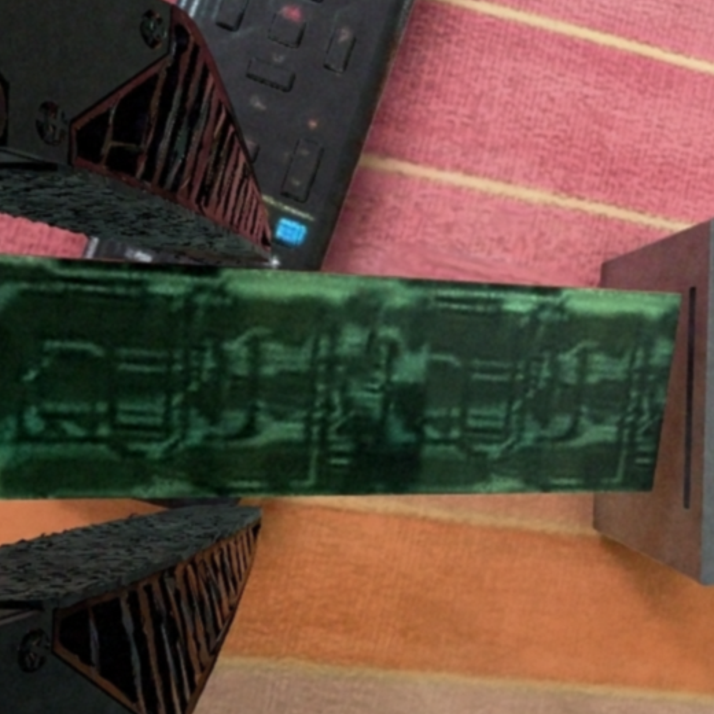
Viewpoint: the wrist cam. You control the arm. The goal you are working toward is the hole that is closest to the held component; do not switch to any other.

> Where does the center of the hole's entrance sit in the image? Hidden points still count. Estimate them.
[689, 397]
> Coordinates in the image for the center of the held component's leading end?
[666, 394]
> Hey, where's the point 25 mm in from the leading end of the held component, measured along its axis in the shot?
[540, 392]
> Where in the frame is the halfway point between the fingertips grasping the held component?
[244, 383]
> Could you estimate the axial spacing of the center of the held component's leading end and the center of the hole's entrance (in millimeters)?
5
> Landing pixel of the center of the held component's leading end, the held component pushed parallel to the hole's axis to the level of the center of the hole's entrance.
[689, 395]
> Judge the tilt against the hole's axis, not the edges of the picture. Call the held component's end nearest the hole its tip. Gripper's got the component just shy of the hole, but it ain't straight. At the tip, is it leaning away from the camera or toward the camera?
Away
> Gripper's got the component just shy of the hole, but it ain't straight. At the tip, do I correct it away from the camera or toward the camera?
Toward
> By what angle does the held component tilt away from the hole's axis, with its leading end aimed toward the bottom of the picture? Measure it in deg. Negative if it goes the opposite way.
0
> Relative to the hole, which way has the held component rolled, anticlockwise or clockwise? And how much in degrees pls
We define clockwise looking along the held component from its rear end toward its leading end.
19° clockwise
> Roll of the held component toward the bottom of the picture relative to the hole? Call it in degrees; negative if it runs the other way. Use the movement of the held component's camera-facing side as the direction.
19
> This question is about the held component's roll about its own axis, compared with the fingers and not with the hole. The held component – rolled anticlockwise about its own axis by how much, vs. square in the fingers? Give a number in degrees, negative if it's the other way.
-18
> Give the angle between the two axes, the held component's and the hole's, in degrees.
5
